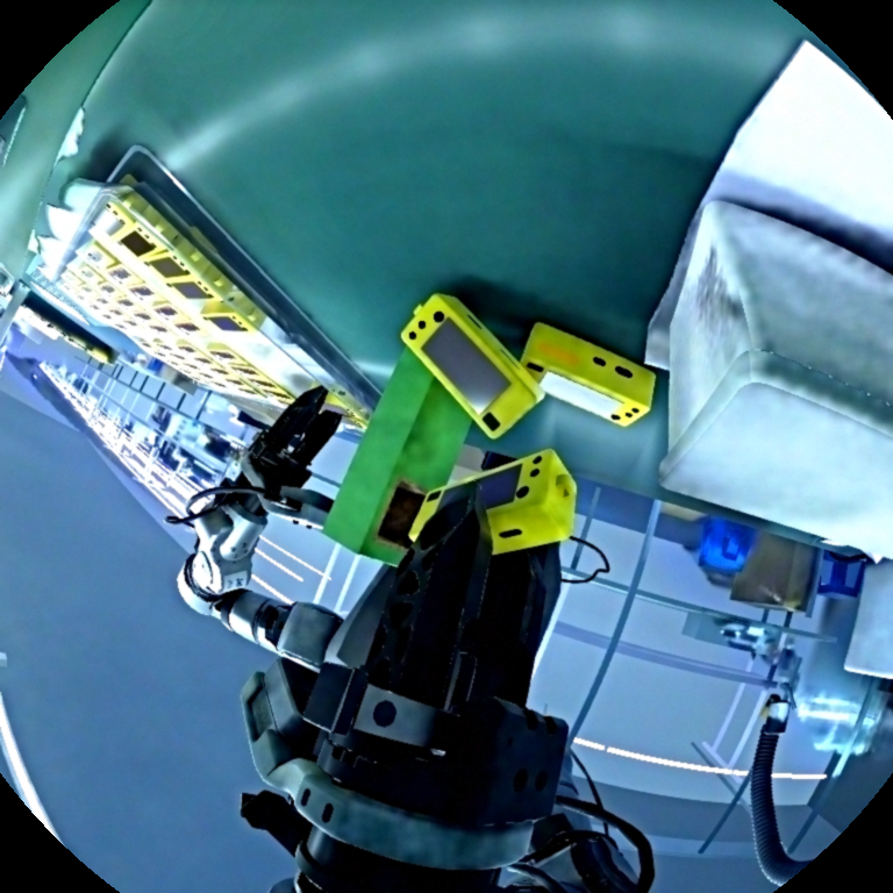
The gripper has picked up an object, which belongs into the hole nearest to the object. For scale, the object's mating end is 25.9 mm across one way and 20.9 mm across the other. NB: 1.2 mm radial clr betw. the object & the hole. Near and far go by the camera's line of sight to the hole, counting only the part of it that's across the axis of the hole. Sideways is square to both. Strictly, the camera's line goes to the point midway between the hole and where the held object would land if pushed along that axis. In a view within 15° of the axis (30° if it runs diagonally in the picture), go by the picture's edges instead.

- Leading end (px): x=431, y=527
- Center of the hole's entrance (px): x=405, y=516
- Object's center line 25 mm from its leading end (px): x=479, y=515
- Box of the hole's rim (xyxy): [375, 480, 431, 550]
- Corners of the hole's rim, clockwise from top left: x=399, y=480, x=431, y=497, x=410, y=550, x=375, y=537
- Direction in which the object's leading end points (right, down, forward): [-0.74, 0.32, 0.60]
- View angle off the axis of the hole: 43°
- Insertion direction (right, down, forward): [-0.71, -0.11, 0.69]
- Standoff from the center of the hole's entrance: 2.31 cm
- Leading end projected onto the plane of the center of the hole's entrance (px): x=397, y=515

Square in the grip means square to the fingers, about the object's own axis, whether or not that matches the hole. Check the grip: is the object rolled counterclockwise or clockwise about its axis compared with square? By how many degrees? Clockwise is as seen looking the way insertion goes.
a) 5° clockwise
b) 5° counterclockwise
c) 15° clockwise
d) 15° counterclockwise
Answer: a

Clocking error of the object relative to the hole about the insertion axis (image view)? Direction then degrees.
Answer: CW 22 deg

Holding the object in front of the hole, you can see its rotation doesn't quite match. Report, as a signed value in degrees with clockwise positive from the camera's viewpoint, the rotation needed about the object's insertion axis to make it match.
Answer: -22 degrees

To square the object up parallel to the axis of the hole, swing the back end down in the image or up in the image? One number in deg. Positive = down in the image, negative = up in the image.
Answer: 25

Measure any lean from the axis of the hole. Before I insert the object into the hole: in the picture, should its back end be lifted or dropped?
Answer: Dropped

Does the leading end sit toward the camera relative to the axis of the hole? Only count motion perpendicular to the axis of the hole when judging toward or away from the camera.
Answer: Yes

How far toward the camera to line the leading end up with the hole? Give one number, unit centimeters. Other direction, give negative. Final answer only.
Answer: -0.48
